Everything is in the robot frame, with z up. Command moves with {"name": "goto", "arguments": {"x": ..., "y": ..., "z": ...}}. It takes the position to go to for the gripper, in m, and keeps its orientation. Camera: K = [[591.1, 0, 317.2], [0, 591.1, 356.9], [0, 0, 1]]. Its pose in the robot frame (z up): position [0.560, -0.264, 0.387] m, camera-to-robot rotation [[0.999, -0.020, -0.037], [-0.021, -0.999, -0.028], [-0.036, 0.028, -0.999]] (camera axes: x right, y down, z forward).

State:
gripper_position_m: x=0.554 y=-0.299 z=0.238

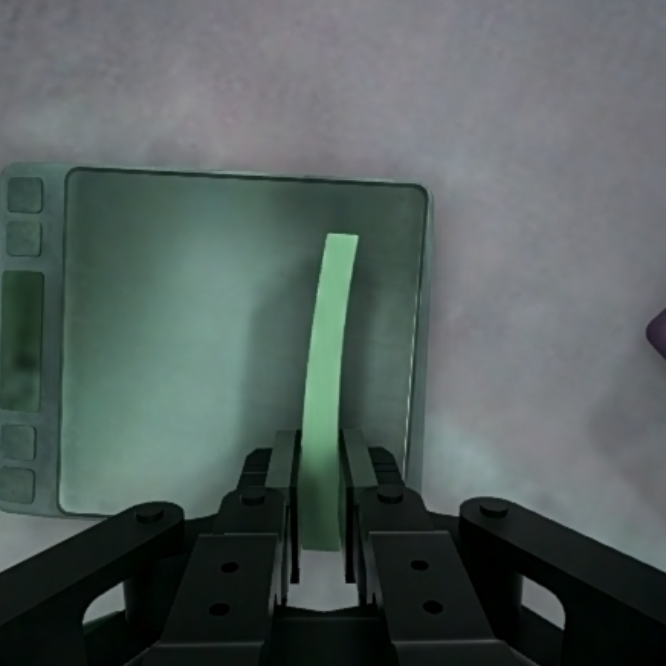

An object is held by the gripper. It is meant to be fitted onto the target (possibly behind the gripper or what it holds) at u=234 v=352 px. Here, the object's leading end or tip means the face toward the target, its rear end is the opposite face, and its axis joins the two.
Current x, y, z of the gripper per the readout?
x=0.554 y=-0.299 z=0.238
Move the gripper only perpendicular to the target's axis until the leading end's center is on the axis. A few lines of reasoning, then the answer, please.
Now at x=0.554 y=-0.299 z=0.238
Move by x=-0.025 y=0.009 z=0.000
x: 0.554 - 0.025 = 0.529
y: -0.299 + 0.009 = -0.290
z: 0.238 + 0.000 = 0.238
Answer: {"name": "goto", "arguments": {"x": 0.529, "y": -0.290, "z": 0.238}}
